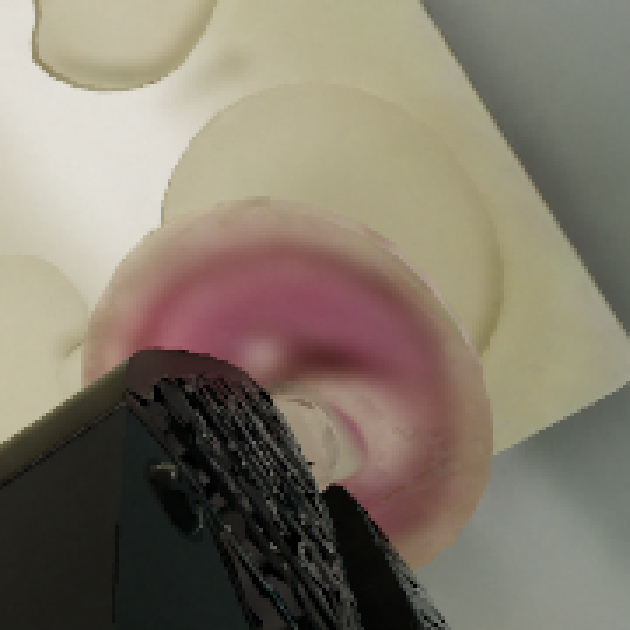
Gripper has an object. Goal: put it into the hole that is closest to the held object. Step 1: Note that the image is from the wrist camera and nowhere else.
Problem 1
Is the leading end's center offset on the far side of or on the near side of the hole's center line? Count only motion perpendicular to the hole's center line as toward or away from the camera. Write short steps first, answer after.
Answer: Leading end at (292, 396), hole at (330, 264)
Gap along the axis ≈ 35.2 mm
Pushed straight in, it lands at (321, 291)
Its miss has a component of 28.7 px to the far side
Scale that way ≈ 7.76 px/mm
Offset = 28.7 / 7.76 = 3.7 mm
Answer: Far side

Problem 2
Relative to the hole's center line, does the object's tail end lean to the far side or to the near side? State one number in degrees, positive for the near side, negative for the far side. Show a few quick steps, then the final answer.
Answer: Leading end at (292, 396)
10 mm back along its center line: (283, 442)
If it were straight, that would be at (281, 434)
The difference has a component of 6.8 px to the far side
At about 9.44 px/mm, that's 6.8 / 9.44 = 0.7 mm
Its tail end leans asin(0.7 / 10) = 4° that way, so its leading end points to the near side
Answer: -4
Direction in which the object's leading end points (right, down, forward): [0.15, -0.44, 0.89]
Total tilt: 5°
